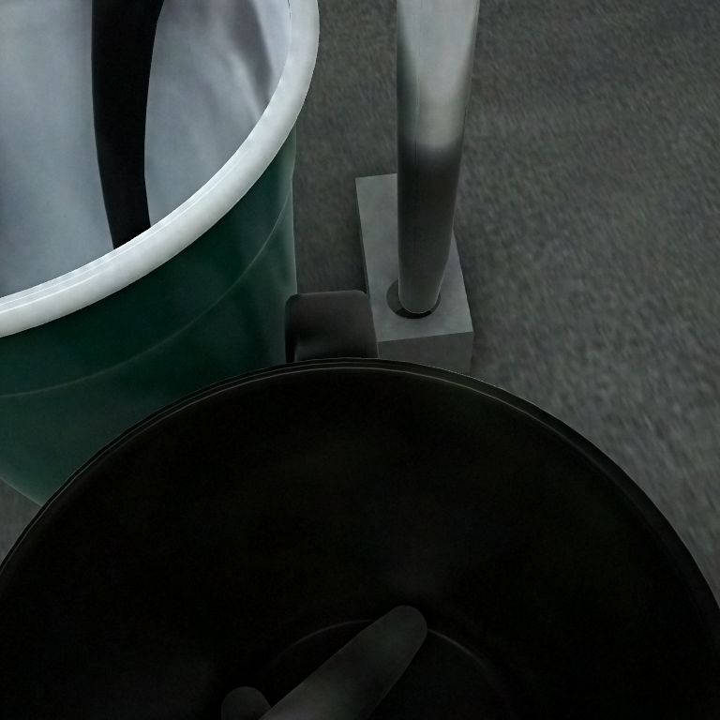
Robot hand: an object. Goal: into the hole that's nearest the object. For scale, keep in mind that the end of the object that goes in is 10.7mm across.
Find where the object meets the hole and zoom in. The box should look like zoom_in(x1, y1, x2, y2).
zoom_in(320, 190, 520, 390)
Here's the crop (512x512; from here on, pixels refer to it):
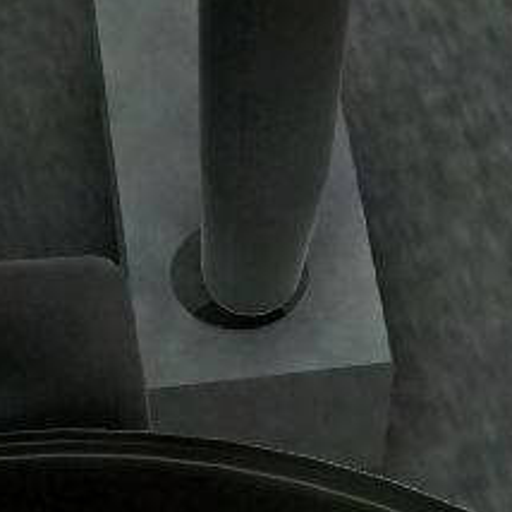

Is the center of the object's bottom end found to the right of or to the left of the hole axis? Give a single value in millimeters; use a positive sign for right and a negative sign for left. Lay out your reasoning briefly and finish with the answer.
Leading end at (250, 279), hole at (239, 273)
Gap along the axis ≈ 2.6 mm
Pushed straight in, it lands at (249, 294)
Its miss has a component of 10.8 px right
Scale that way ≈ 10.27 px/mm
Offset = 10.8 / 10.27 = 1.1 mm
Answer: +1.1

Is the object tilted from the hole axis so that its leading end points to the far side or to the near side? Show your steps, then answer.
If it were straight, the object would be seen about 34° from end-on
It's seen about 28° from end-on
Its tail end leans 34 - 28 = 6° to the near side, so its leading end points to the far side
Answer: far side

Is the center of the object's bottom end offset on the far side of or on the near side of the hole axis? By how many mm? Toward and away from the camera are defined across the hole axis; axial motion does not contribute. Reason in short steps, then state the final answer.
Leading end at (250, 279), hole at (239, 273)
Gap along the axis ≈ 2.6 mm
Pushed straight in, it lands at (249, 294)
Its miss has a component of 21.4 px to the near side
Scale that way ≈ 8.56 px/mm
Offset = 21.4 / 8.56 = 2.5 mm
Answer: near side, 2.5 mm

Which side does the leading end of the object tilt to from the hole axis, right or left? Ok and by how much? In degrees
left, 3°

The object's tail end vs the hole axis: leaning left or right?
right
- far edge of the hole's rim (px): (239, 216)
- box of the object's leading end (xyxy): [202, 238, 297, 321]
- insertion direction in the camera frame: [0.05, 0.50, 0.86]
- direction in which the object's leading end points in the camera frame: [0.01, 0.41, 0.91]
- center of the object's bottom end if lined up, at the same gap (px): (239, 258)
